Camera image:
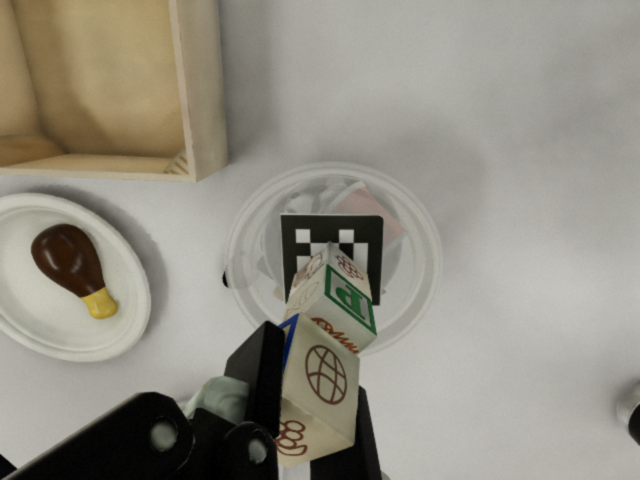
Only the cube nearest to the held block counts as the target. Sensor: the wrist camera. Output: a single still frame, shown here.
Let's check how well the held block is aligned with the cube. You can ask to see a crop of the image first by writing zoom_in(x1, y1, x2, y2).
zoom_in(200, 180, 500, 480)
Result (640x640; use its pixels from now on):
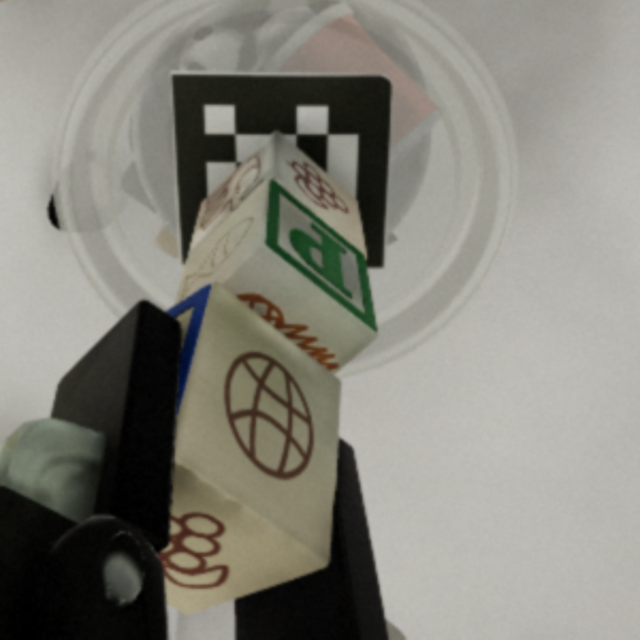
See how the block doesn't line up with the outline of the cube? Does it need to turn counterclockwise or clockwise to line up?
counterclockwise
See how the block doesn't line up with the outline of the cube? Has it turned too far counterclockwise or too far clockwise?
clockwise
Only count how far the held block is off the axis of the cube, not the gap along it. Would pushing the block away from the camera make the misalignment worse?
No
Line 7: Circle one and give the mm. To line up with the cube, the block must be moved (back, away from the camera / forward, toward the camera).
Back, away from the camera, 6 mm
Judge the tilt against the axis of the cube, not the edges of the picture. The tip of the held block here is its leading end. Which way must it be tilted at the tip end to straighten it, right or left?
left
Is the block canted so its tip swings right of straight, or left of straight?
Right
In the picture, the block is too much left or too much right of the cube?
Too much left
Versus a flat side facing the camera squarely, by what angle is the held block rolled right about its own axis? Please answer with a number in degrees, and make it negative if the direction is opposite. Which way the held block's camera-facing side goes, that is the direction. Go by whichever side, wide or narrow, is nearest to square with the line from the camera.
35
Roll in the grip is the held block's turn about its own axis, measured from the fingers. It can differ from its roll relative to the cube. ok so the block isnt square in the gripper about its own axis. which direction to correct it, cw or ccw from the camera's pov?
ccw
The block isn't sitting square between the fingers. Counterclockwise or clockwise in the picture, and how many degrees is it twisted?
Clockwise, 3°
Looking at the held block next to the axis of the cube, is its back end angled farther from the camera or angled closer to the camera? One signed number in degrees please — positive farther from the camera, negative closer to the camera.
14
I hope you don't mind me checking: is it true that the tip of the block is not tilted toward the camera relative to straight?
No
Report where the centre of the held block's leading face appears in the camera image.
(218, 366)
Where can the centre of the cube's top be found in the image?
(270, 339)
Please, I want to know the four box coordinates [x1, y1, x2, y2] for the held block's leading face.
[97, 276, 344, 440]
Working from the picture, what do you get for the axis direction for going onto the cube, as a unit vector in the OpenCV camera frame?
[0.05, -0.36, 0.93]
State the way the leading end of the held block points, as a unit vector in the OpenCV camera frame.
[0.14, -0.56, 0.82]
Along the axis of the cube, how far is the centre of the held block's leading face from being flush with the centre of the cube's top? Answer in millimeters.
17 mm
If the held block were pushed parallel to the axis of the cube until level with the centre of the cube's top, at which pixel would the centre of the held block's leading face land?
(227, 307)
